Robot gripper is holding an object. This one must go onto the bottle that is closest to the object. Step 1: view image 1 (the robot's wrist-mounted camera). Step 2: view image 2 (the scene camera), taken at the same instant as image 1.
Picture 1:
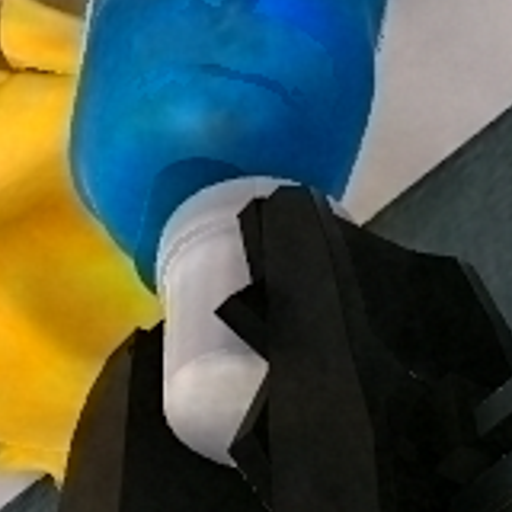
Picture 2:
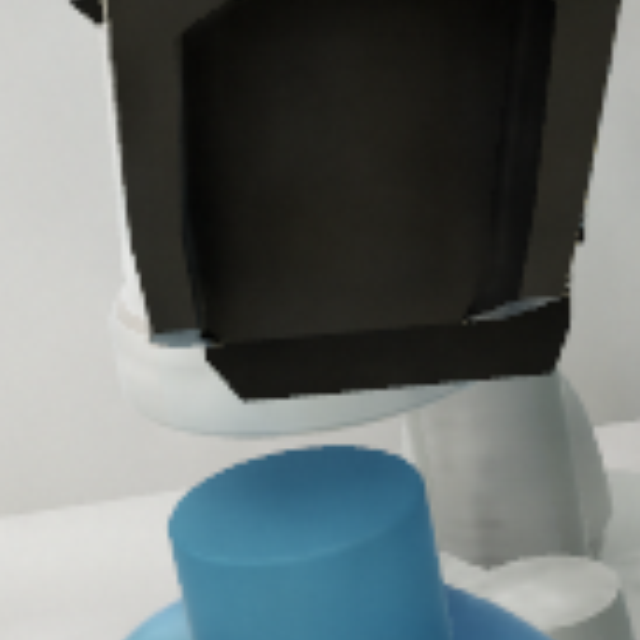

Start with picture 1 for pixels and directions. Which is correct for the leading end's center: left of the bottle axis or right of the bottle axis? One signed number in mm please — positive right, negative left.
8
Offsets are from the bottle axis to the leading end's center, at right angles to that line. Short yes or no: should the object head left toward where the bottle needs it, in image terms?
Yes
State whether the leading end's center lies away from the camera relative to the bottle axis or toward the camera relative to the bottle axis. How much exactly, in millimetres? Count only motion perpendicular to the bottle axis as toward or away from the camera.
Toward, 8 mm
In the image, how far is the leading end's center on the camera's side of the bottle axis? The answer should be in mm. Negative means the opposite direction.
8
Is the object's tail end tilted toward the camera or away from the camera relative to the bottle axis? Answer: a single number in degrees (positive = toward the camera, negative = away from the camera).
0
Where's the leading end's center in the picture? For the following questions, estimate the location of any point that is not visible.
(264, 254)
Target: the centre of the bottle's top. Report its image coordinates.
(194, 268)
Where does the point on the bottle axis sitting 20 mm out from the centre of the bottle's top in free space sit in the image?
(175, 394)
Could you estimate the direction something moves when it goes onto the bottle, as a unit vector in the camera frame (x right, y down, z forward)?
[0.08, -0.56, 0.82]
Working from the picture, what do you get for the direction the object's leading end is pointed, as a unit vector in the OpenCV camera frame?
[0.07, -0.55, 0.83]
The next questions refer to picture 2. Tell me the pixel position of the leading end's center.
(319, 360)
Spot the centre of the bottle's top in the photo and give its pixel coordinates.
(293, 497)
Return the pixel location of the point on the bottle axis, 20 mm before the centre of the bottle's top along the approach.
(231, 180)
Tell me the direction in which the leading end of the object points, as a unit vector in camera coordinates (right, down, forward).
[0.19, 0.93, 0.30]
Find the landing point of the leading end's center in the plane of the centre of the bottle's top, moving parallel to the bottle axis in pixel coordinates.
(330, 417)
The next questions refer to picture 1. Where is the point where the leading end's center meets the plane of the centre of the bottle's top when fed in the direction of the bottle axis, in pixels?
(266, 231)
